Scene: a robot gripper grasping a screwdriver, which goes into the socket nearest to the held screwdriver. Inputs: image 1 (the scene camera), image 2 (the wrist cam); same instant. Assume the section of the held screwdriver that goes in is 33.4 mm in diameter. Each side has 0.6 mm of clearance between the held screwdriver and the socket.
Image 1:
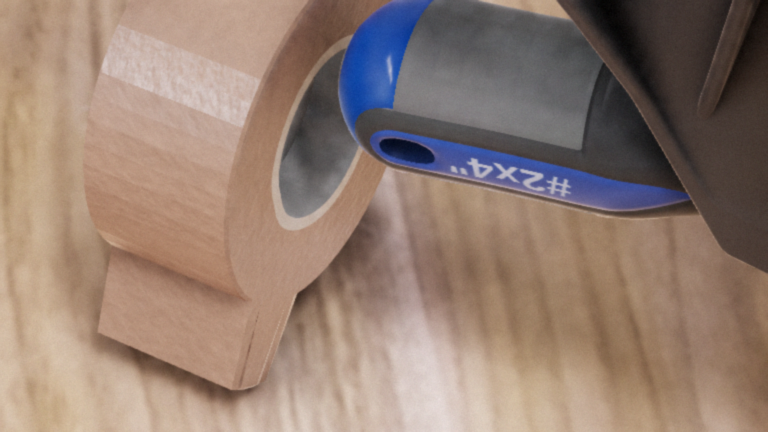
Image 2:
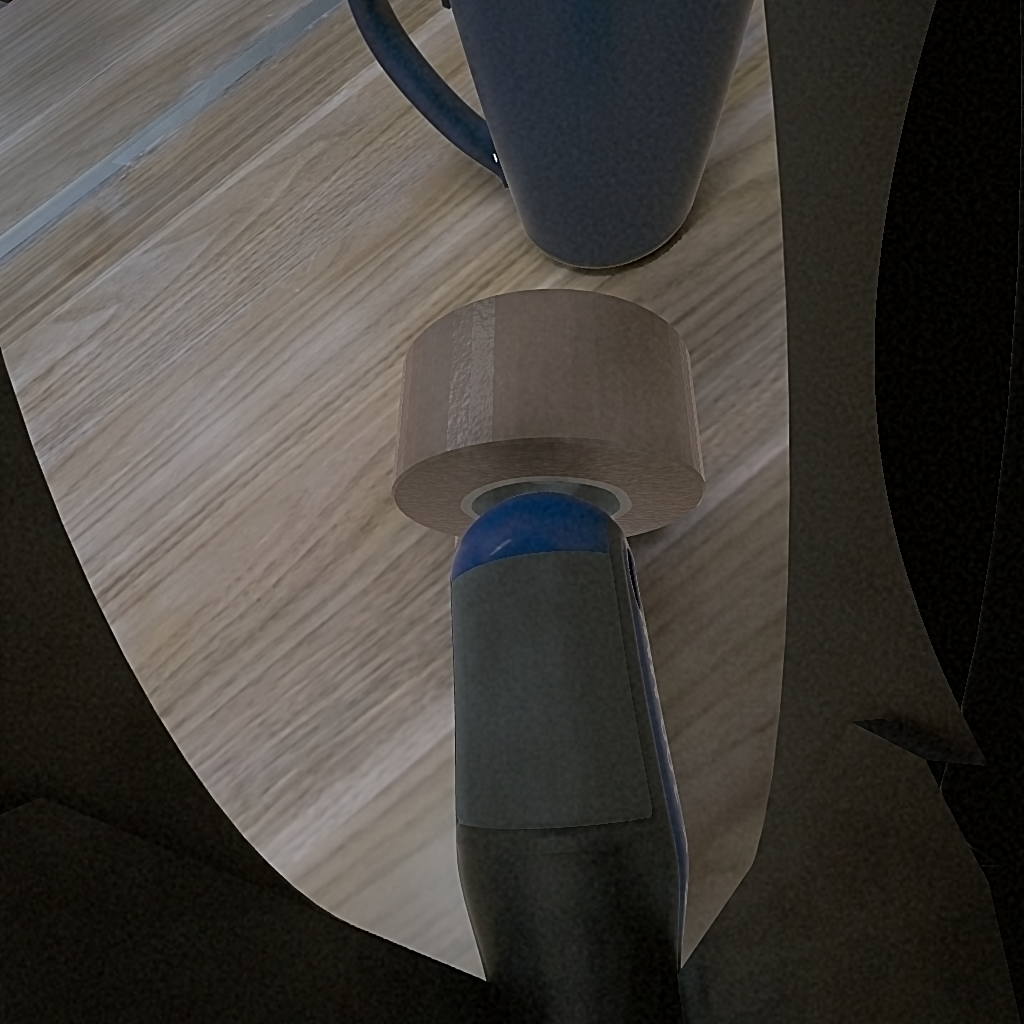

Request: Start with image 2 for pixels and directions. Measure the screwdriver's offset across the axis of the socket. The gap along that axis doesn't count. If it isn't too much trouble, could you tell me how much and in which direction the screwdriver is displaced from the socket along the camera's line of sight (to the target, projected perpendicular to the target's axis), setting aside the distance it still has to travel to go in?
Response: 17.9 mm toward the camera
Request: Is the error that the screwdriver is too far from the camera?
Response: No
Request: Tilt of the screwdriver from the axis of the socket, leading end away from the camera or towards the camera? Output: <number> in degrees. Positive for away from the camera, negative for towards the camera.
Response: 7
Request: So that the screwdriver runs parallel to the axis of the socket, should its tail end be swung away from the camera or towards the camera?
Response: away
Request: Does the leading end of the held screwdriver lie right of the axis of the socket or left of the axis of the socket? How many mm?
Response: left, 2.3 mm
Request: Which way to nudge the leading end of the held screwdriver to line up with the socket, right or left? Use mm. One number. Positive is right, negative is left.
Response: 2.3
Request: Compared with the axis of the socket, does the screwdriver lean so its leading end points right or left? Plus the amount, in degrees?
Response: left, 5°
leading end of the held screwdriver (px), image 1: (351, 67)
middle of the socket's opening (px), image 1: (326, 132)
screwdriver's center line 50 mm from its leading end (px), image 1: (603, 120)
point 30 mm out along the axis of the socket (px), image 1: (464, 186)
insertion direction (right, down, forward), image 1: [-0.86, -0.34, 0.37]
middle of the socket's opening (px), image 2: (545, 508)
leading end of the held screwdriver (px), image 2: (534, 504)
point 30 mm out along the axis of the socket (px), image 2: (547, 639)
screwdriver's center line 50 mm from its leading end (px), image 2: (565, 793)
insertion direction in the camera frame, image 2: [0.01, -0.95, 0.31]
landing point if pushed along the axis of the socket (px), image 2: (534, 480)
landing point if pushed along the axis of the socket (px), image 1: (327, 58)
